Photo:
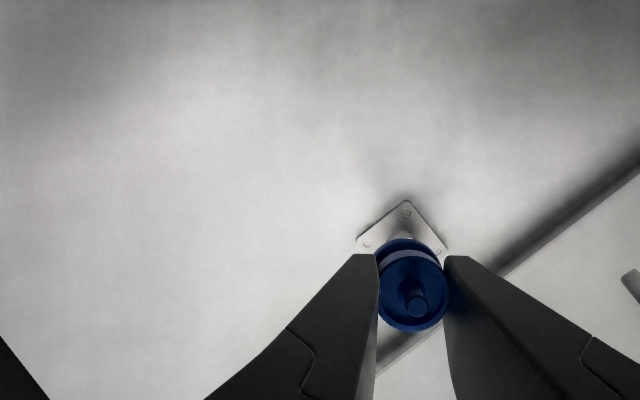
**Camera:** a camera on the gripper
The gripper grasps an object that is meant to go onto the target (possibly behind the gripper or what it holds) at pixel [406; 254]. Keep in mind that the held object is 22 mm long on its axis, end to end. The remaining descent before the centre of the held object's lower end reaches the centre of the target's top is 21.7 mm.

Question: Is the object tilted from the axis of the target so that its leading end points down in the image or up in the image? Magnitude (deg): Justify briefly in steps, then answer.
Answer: Leading end at (403, 274)
20 mm back along its center line: (415, 303)
If it were straight, that would be at (412, 293)
The difference has a component of 9.1 px down in the image
At about 6.12 px/mm, that's 9.1 / 6.12 = 1.5 mm
Its back end leans asin(1.5 / 20) = 4° that way, so its leading end points up in the image
=> 4° up
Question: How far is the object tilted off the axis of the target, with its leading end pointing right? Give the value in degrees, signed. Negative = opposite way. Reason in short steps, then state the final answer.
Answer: Leading end at (403, 274)
20 mm back along its center line: (415, 303)
If it were straight, that would be at (412, 293)
The difference has a component of 3.4 px right
At about 6.21 px/mm, that's 3.4 / 6.21 = 0.5 mm
Its back end leans asin(0.5 / 20) = 1° that way, so its leading end points left
=> -1
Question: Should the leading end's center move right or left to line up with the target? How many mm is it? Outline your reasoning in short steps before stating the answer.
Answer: Leading end at (403, 274), target at (406, 254)
Gap along the axis ≈ 21.7 mm
Pushed straight on, it lands at (396, 259)
Its miss has a component of 9.9 px left
Scale that way ≈ 4.35 px/mm
Offset = 9.9 / 4.35 = 2.3 mm
=> 2.3 mm right
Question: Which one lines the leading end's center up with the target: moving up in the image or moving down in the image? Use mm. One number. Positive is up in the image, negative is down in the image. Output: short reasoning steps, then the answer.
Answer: Leading end at (403, 274), target at (406, 254)
Gap along the axis ≈ 21.7 mm
Pushed straight on, it lands at (396, 259)
Its miss has a component of 5.5 px down in the image
Scale that way ≈ 4.31 px/mm
Offset = 5.5 / 4.31 = 1.3 mm
=> +1.3
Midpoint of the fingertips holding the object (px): (400, 281)
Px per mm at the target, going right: 4.4
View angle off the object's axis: 14°
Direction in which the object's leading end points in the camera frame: [0.04, -0.11, 0.99]
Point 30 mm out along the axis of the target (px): (419, 274)
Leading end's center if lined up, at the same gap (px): (415, 268)
